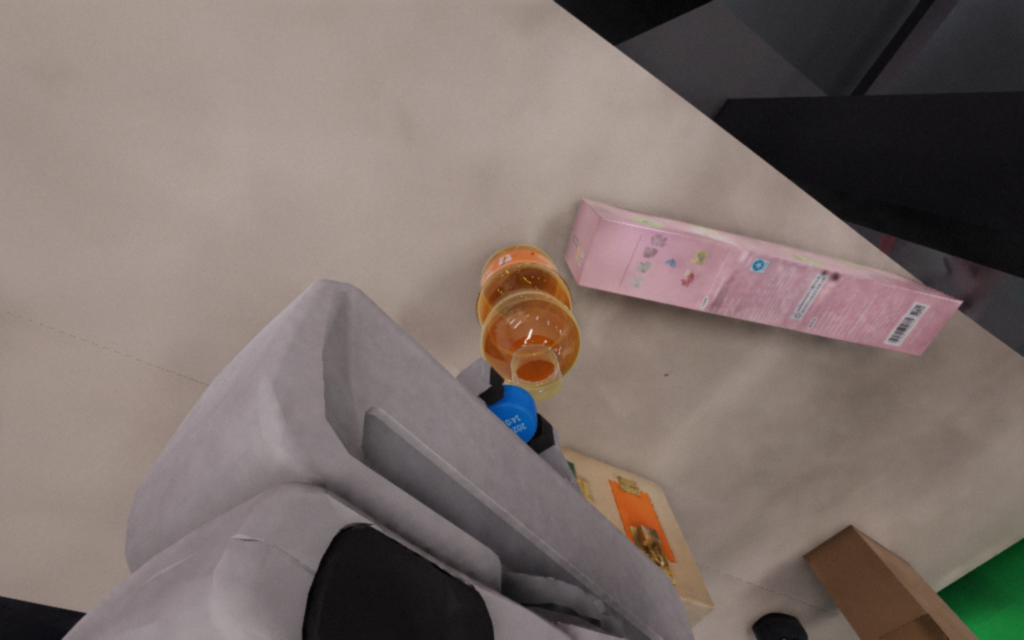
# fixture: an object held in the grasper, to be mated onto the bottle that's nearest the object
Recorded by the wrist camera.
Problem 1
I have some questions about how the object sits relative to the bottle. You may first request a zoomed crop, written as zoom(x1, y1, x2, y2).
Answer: zoom(400, 340, 580, 520)
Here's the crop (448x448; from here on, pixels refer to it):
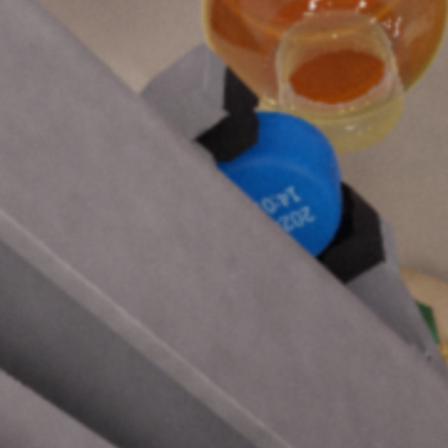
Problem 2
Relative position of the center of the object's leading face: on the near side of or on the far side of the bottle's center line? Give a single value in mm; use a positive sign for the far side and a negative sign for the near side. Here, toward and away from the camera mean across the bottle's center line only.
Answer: +2.6
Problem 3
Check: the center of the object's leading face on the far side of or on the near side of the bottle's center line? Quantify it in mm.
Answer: 2.6 mm to the far side
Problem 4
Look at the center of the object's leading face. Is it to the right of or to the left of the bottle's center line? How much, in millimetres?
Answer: 16.7 mm left
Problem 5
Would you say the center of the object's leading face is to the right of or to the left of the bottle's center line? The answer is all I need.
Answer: Left
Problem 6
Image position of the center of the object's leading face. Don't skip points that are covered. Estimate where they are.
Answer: (265, 169)
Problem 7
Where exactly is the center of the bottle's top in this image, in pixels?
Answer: (339, 86)
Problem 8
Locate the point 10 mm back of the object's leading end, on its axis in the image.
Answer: (266, 203)
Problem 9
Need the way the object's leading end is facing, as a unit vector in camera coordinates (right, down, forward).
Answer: [-0.03, -0.44, 0.90]
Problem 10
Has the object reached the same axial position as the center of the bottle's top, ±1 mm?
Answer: No
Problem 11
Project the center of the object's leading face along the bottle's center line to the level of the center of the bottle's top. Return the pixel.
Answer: (261, 106)
